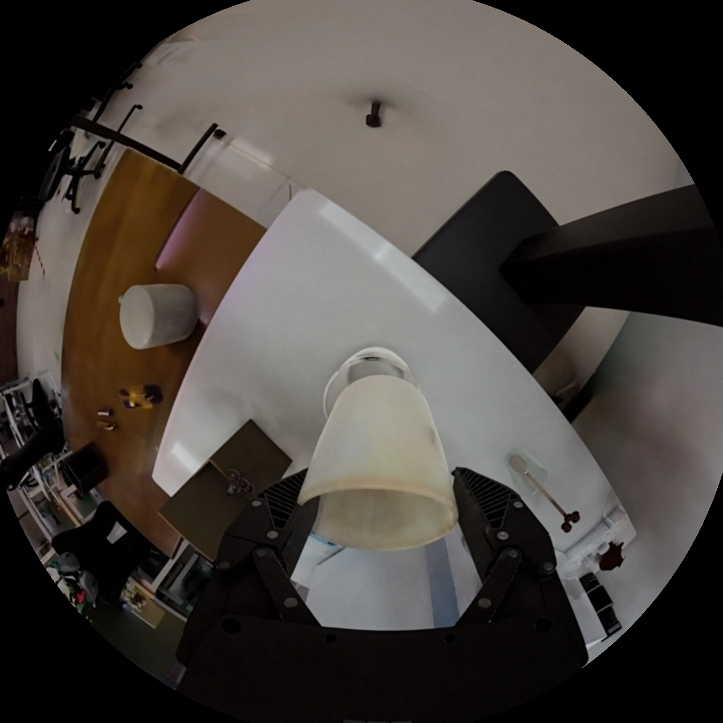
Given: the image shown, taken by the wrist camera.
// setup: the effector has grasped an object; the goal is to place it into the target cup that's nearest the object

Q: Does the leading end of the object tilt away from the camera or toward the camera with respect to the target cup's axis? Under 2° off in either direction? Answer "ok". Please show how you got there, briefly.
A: Leading end at (381, 410)
50 mm back along its center line: (379, 465)
If it were straight, that would be at (380, 446)
The difference has a component of 21.0 px away from the camera
At about 1.41 px/mm, that's 21.0 / 1.41 = 14.9 mm
Its back end leans asin(14.9 / 50) = 17° that way, so its leading end points toward the camera
Final answer: toward

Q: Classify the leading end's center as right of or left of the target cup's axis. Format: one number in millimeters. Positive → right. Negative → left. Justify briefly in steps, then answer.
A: Leading end at (381, 410), target cup at (372, 407)
Gap along the axis ≈ 14.9 mm
Pushed straight in, it lands at (381, 403)
Its miss has a component of 8.5 px right
Scale that way ≈ 1.26 px/mm
Offset = 8.5 / 1.26 = 6.7 mm
Final answer: +6.7

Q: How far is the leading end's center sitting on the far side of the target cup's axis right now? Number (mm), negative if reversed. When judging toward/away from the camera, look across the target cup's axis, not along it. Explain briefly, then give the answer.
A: Leading end at (381, 410), target cup at (372, 407)
Gap along the axis ≈ 14.9 mm
Pushed straight in, it lands at (381, 403)
Its miss has a component of 4.7 px toward the camera
Scale that way ≈ 1.16 px/mm
Offset = 4.7 / 1.16 = 4.1 mm
Final answer: -4.1
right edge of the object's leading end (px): (425, 412)
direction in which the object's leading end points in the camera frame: [0.09, -0.50, 0.86]
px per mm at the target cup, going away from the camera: 1.2
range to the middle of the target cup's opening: 20.8 cm
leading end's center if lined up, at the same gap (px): (372, 415)
